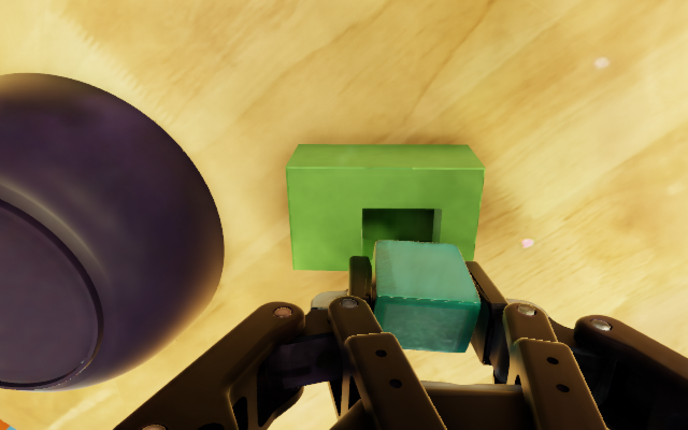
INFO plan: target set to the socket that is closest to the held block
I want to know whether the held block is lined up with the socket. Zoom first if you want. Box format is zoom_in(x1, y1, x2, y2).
zoom_in(290, 150, 510, 370)
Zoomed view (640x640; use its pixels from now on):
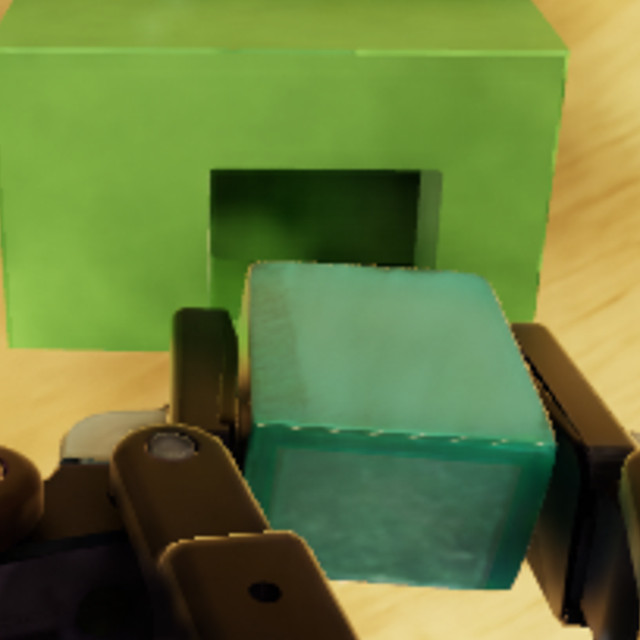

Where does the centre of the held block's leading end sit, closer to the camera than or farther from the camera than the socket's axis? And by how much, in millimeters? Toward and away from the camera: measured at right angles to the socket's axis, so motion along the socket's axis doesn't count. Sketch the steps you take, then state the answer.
Leading end at x=355, y=338, socket at x=322, y=248
Gap along the axis ≈ 23.6 mm
Pushed straight in, it lands at x=342, y=257
Its miss has a component of 12.0 px farther from the camera
Scale that way ≈ 5.75 px/mm
Offset = 12.0 / 5.75 = 2.1 mm
Answer: Farther, 2.1 mm

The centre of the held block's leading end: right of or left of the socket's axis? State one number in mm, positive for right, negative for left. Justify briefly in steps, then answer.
Leading end at x=355, y=338, socket at x=322, y=248
Gap along the axis ≈ 23.6 mm
Pushed straight in, it lands at x=342, y=257
Its miss has a component of 18.4 px right
Scale that way ≈ 6.56 px/mm
Offset = 18.4 / 6.56 = 2.8 mm
Answer: 2.8

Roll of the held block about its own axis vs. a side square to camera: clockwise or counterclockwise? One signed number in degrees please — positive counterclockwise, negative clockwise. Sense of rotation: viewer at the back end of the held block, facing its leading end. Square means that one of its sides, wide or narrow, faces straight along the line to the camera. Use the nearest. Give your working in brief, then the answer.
Across its leading end, its midline runs from x=236, y=330 to x=475, y=347
Square to the camera, that would run from x=237, y=357 to x=477, y=319
So it's rolled about 16° clockwise
Answer: -16

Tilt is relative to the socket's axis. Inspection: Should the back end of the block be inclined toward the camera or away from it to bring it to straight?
The back end should be inclined 5° toward the camera.

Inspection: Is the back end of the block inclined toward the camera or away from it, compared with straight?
The back end is inclined 5° away from the camera.

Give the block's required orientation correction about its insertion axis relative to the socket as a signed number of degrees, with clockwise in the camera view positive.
-5°

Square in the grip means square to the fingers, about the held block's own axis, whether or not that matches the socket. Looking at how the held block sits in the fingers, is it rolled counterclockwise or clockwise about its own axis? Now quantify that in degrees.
Clockwise, 2°

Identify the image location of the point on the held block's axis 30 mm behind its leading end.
x=383, y=494

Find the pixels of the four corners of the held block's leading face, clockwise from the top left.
x=245, y=253, x=494, y=270, x=458, y=417, x=227, y=401

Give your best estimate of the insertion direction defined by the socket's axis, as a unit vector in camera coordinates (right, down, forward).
[0.06, -0.42, 0.91]

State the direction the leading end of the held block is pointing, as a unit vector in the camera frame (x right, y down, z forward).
[0.03, -0.50, 0.87]

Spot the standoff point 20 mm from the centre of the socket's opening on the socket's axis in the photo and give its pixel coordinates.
x=331, y=315

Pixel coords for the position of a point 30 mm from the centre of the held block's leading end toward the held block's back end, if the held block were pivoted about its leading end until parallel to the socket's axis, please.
x=378, y=477

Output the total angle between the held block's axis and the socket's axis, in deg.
5°
